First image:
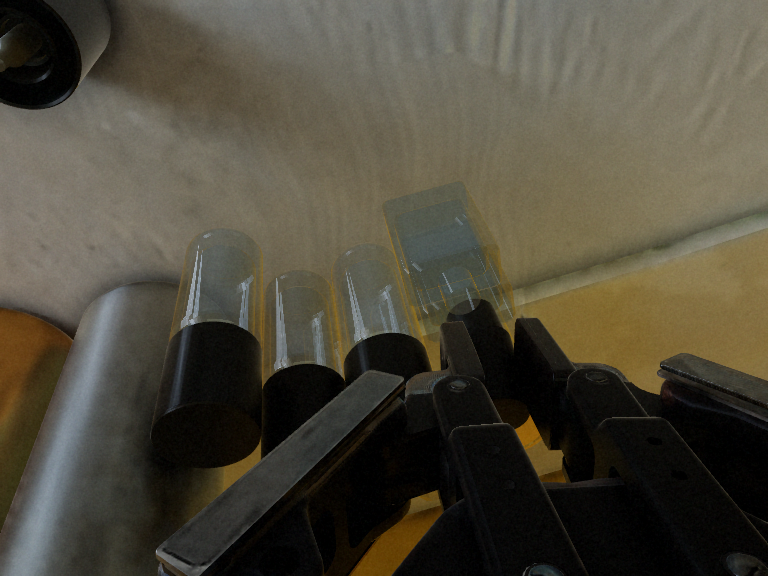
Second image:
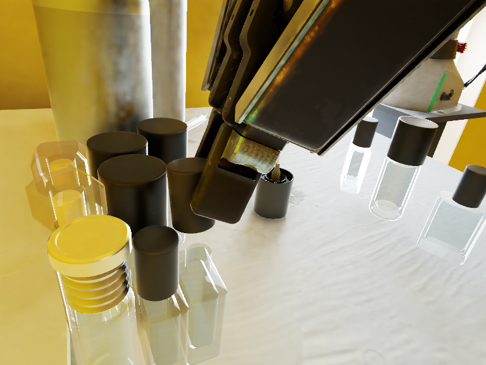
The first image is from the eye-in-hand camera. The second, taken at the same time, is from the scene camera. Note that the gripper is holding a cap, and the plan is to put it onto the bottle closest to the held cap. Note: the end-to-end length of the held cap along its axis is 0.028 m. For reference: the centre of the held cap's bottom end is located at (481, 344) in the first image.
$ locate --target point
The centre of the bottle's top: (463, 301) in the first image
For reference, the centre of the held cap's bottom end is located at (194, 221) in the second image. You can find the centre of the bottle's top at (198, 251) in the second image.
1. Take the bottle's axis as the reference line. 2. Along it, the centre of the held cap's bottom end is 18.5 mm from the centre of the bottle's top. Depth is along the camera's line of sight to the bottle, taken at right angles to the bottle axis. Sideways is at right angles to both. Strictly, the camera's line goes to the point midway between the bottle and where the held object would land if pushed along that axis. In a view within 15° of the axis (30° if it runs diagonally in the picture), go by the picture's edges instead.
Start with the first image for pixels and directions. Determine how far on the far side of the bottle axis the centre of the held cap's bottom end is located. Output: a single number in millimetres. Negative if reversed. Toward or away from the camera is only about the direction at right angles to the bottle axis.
+3
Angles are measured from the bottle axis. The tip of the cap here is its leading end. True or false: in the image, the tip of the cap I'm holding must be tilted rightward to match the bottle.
False
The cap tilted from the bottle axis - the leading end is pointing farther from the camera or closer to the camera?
Closer
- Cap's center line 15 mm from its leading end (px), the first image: (489, 382)
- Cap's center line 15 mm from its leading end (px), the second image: (191, 191)
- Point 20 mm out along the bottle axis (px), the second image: (200, 217)
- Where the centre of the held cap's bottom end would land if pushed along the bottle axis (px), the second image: (193, 253)
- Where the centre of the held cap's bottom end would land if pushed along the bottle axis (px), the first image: (465, 306)
